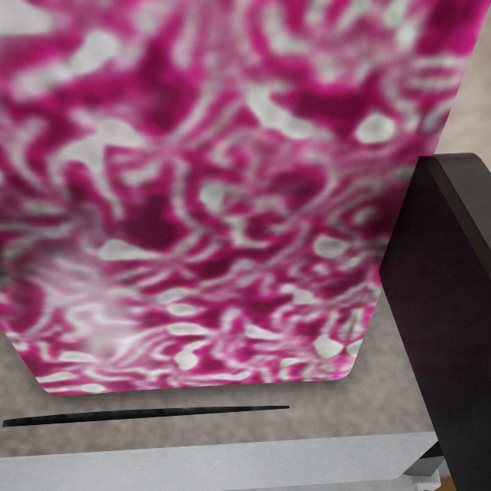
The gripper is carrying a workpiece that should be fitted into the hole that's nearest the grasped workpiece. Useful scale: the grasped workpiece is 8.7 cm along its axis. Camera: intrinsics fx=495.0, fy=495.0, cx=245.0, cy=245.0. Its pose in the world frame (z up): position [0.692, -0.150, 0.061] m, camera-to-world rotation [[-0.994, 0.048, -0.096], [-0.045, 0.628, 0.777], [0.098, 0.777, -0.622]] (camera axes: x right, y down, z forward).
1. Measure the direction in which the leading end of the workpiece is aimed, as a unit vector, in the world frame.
[-0.02, 1.00, 0.04]

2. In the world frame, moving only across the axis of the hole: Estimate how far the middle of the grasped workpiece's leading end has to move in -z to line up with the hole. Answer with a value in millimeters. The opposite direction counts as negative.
-0.5

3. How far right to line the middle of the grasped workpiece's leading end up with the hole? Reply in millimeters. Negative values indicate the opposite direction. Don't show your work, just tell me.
-11.0

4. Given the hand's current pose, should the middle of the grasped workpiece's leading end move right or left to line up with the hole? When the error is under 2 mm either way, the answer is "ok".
left

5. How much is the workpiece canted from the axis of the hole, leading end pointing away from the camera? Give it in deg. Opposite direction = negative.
-3

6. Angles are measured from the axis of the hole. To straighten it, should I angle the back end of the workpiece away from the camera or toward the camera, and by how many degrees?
Toward the camera, 3 degrees

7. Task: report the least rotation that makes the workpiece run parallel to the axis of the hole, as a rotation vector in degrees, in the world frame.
[-3, 0, -1]

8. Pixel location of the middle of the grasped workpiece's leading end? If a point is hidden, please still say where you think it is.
(201, 386)

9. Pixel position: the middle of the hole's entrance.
(149, 412)

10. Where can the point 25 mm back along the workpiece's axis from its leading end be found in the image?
(193, 316)

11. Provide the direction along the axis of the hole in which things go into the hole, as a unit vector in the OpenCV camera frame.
[-0.05, 0.63, 0.78]

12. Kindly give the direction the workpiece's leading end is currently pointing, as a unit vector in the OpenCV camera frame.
[-0.02, 0.66, 0.75]

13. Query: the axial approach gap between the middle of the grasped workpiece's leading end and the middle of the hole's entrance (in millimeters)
10.4

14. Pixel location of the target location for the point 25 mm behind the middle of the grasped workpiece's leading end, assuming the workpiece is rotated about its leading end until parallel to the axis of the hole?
(197, 322)

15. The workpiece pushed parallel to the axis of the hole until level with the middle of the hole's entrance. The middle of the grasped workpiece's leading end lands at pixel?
(202, 406)
